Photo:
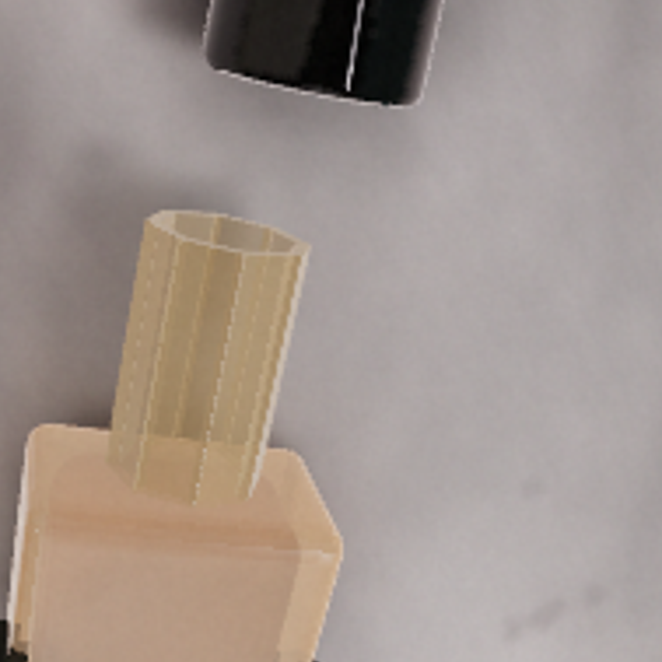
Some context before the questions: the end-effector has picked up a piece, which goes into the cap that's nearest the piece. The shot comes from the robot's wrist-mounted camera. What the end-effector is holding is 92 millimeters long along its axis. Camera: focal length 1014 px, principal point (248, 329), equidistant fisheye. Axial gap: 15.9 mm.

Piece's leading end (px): (229, 232)
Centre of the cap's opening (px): (310, 83)
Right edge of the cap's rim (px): (404, 102)
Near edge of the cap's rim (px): (311, 94)
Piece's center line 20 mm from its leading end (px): (193, 416)
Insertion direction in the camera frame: [0.18, -0.92, -0.34]
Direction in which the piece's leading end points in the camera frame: [0.19, -0.93, -0.30]
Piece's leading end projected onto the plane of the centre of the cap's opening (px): (259, 73)
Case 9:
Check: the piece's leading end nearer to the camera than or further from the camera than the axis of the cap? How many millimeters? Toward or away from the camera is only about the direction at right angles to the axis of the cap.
Can't tell exactly from this view: probably between 13.0 mm nearer and 1.0 mm further. I'd look again from closer, or from another side.
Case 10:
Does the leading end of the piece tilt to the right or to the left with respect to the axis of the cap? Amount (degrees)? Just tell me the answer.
1° right
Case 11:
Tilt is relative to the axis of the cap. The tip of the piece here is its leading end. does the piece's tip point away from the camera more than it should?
yes
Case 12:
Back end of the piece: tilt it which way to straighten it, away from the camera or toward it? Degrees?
Away from the camera, 3°
